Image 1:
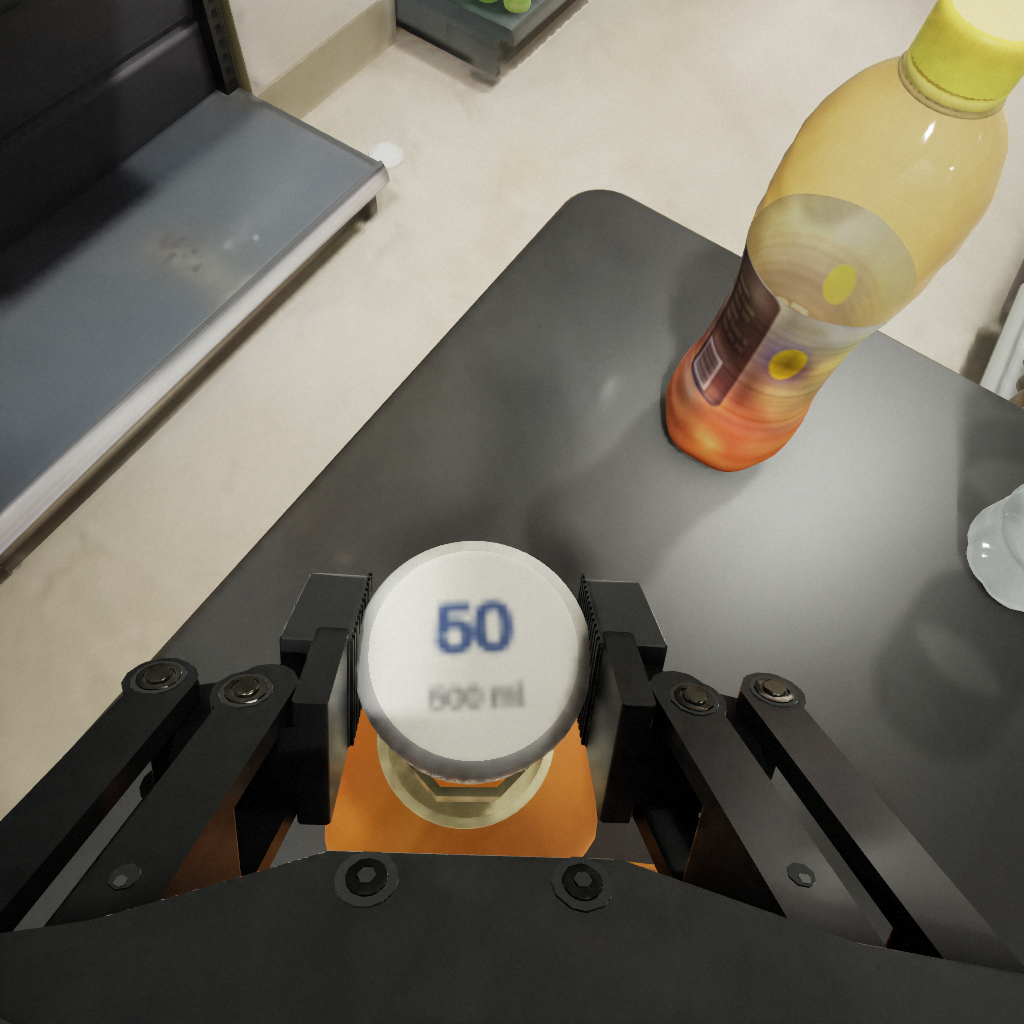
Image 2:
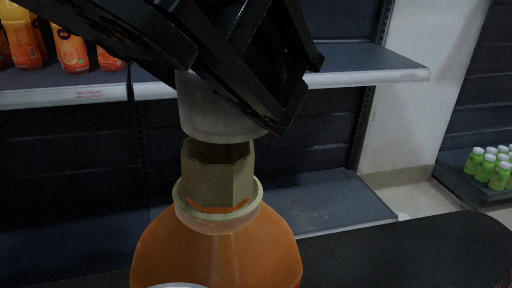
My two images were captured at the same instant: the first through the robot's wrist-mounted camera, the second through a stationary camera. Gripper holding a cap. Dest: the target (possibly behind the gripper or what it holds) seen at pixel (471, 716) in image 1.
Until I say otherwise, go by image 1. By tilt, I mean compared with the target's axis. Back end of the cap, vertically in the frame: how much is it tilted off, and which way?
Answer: 3°, down

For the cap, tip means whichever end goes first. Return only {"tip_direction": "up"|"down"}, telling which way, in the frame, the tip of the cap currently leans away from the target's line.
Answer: {"tip_direction": "up"}

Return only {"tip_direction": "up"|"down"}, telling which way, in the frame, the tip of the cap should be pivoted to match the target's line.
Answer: {"tip_direction": "down"}

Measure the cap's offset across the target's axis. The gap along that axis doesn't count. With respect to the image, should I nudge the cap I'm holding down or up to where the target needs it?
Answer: down
